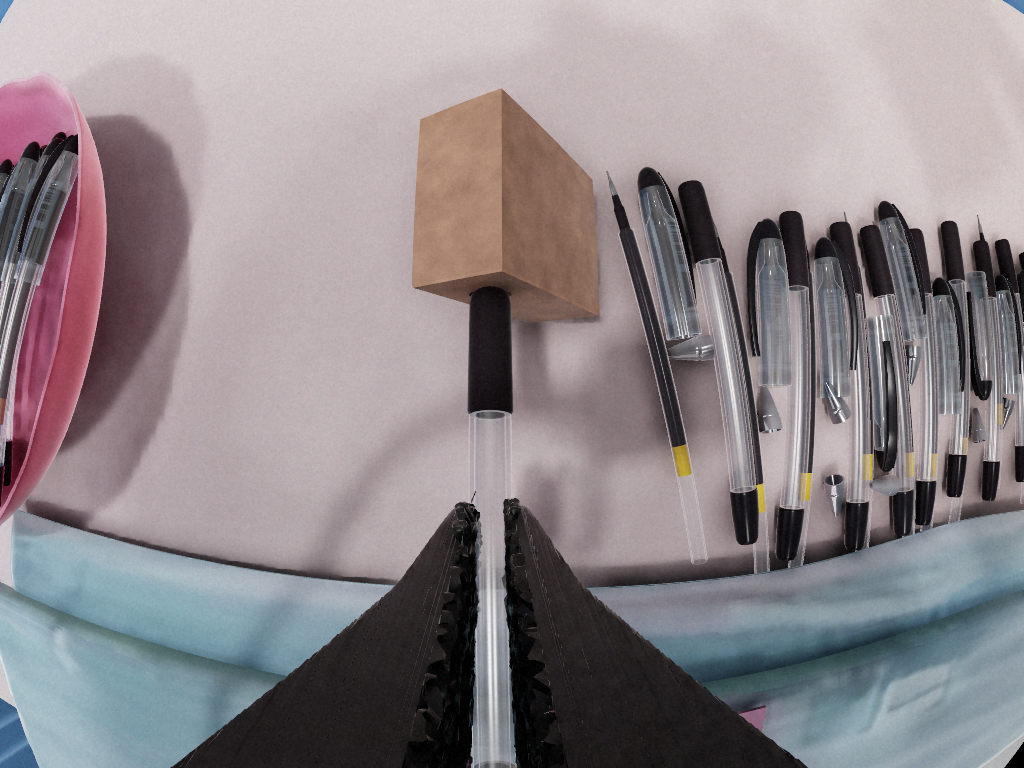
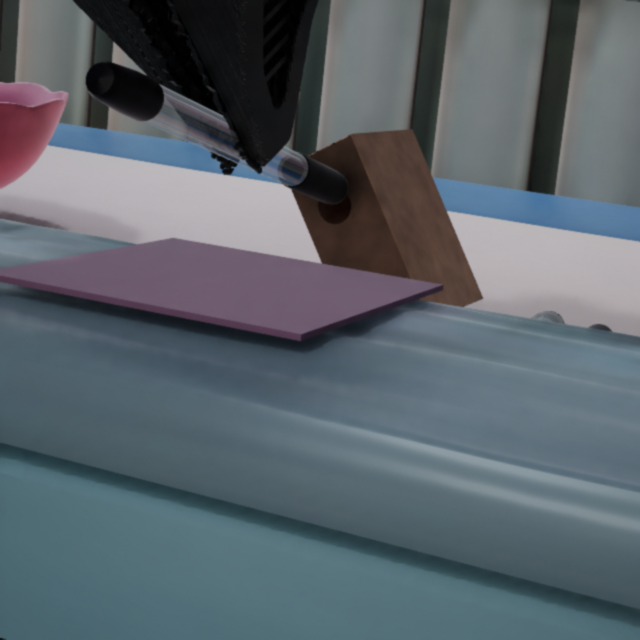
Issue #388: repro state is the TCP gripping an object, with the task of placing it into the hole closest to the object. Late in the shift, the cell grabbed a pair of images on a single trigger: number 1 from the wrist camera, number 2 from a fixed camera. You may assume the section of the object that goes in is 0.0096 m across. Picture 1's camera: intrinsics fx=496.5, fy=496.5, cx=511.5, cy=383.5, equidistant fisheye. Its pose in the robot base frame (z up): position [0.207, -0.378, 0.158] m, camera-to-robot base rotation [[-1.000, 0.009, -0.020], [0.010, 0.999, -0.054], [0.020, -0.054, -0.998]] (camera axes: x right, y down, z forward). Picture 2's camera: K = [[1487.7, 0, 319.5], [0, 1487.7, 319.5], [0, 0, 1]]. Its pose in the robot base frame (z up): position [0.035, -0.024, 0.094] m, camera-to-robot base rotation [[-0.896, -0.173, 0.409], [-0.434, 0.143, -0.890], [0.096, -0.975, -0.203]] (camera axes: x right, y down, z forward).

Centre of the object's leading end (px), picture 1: [490, 294]
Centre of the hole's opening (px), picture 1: [490, 294]
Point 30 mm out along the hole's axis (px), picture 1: [491, 419]
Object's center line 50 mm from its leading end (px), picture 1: [490, 516]
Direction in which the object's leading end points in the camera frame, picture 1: [-0.01, -0.95, 0.30]
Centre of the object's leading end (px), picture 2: [334, 189]
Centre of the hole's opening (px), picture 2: [334, 206]
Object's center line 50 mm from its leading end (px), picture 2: [257, 152]
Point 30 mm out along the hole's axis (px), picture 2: [286, 214]
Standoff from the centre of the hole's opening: 1 mm
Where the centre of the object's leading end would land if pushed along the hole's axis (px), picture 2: [336, 188]
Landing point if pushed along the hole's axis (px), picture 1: [490, 289]

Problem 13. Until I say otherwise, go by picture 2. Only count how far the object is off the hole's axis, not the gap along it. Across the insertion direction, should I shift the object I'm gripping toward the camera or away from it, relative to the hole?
I should shift it away from the camera.

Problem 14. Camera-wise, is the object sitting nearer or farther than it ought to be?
nearer

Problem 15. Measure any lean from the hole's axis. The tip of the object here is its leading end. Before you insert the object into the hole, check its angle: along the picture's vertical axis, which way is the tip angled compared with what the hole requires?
Down

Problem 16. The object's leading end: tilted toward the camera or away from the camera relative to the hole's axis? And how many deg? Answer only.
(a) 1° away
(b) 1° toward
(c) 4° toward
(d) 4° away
d

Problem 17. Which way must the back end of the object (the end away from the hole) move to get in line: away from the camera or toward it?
Away from the camera
